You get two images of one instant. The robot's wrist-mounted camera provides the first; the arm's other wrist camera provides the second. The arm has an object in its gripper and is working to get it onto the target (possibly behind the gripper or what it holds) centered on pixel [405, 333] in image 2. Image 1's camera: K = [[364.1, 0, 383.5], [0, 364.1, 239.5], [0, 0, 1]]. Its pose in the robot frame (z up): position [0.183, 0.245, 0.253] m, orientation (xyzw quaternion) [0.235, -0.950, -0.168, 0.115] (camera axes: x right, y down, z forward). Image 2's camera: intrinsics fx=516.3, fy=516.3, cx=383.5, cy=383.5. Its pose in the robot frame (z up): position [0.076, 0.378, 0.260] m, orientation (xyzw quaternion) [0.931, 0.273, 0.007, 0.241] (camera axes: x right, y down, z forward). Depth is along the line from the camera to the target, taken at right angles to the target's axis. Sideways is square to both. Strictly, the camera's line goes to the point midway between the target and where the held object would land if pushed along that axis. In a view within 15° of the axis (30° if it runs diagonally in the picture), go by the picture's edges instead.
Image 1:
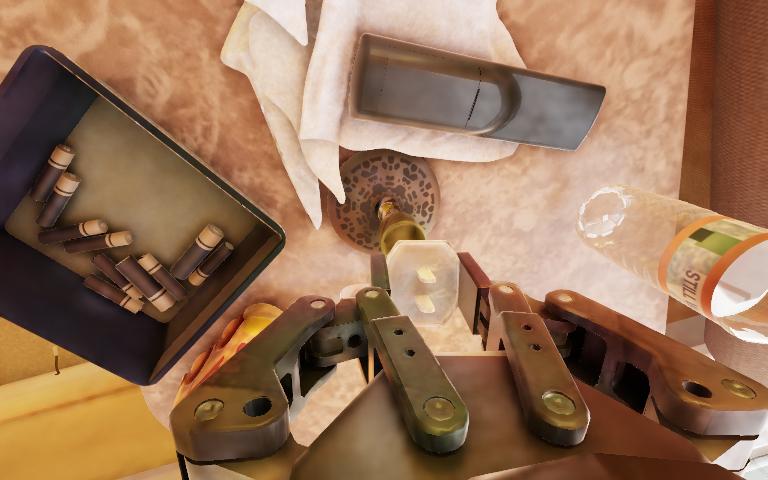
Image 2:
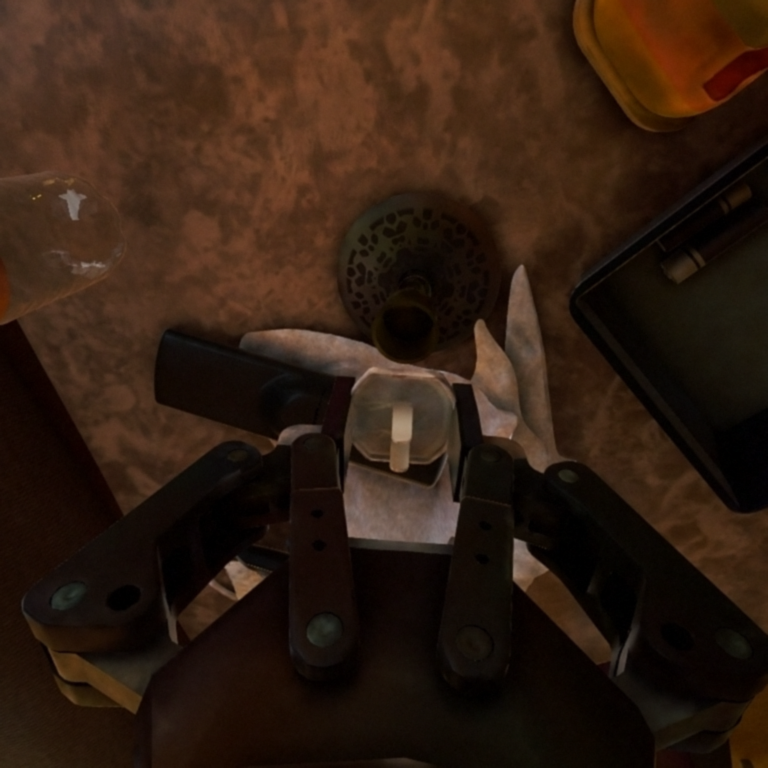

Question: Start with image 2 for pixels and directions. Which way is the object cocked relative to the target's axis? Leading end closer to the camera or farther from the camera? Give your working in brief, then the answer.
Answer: Leading end at (402, 415)
10 mm back along its center line: (401, 436)
If it were straight, that would be at (399, 431)
The difference has a component of 5.3 px farther from the camera
At about 2.65 px/mm, that's 5.3 / 2.65 = 2.0 mm
Its tail end leans asin(2.0 / 10) = 12° that way, so its leading end points closer to the camera
Answer: Closer
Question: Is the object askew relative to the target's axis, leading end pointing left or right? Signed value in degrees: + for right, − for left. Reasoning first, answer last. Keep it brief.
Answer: Leading end at (402, 415)
10 mm back along its center line: (401, 436)
If it were straight, that would be at (399, 431)
The difference has a component of 2.9 px right
At about 3.14 px/mm, that's 2.9 / 3.14 = 0.9 mm
Its tail end leans asin(0.9 / 10) = 5° that way, so its leading end points left
Answer: -5
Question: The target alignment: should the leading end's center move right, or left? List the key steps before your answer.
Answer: Leading end at (402, 415), target at (405, 333)
Gap along the axis ≈ 59.7 mm
Pushed straight on, it lands at (414, 346)
Its miss has a component of 11.2 px right
Scale that way ≈ 2.3 px/mm
Offset = 11.2 / 2.3 = 4.9 mm
Answer: Left
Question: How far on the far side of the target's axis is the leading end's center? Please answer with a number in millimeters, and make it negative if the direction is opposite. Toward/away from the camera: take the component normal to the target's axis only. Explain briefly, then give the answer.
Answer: Image 2: leading end at (402, 415), target at (405, 333)
Image 1: leading end at (420, 282), target at (404, 243)
Let g be the gap along the axis, d the offset away from image 2's camera, and s the offset to the right in image 2
s ≈ 4.8 mm
In image 2 it looks 26.9 mm out along the axis: 0.37 g + 0.93 d - 0.03 s = 26.9
In image 1 it looks 19.2 mm out along the axis: 0.43 g - 0.76 d - 0.49 s = 19.2
Solving: g = 59.6 mm, d = 5.4 mm
Answer: 5.4
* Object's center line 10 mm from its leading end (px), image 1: (425, 289)
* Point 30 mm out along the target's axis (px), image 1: (415, 264)
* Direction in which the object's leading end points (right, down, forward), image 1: [-0.07, -0.17, 0.98]
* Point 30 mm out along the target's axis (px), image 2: (398, 361)
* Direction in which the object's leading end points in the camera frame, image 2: [0.06, -0.63, 0.77]
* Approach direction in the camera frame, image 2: [0.12, -0.45, 0.88]
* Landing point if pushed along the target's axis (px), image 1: (398, 235)
